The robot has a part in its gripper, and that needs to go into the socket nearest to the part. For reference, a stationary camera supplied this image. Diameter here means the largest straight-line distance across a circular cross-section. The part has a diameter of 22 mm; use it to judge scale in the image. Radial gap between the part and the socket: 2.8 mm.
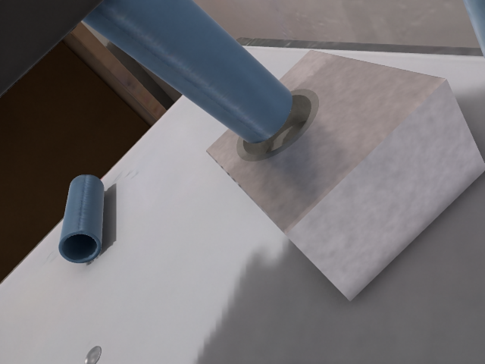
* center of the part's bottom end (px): (266, 115)
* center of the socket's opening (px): (275, 124)
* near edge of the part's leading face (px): (279, 130)
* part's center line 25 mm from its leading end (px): (212, 70)
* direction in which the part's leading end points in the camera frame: [0.67, 0.43, 0.61]
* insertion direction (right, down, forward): [0.59, 0.62, 0.53]
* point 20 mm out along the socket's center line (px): (241, 80)
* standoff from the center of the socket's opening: 0.54 cm
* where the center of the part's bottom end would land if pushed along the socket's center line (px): (275, 126)
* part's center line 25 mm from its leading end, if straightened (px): (220, 57)
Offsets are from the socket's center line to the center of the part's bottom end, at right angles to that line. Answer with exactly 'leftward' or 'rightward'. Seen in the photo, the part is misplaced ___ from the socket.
leftward
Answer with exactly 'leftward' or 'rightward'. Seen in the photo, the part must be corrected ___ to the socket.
rightward
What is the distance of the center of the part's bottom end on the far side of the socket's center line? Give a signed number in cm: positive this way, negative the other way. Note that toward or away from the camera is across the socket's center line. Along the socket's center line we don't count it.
-0.08
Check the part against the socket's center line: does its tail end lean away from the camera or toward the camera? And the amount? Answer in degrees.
toward, 8.1°
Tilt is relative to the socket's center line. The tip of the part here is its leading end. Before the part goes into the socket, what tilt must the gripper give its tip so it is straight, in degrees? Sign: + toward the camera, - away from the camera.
+8.1°
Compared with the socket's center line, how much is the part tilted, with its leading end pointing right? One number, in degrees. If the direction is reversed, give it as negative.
9.5
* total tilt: 12.5°
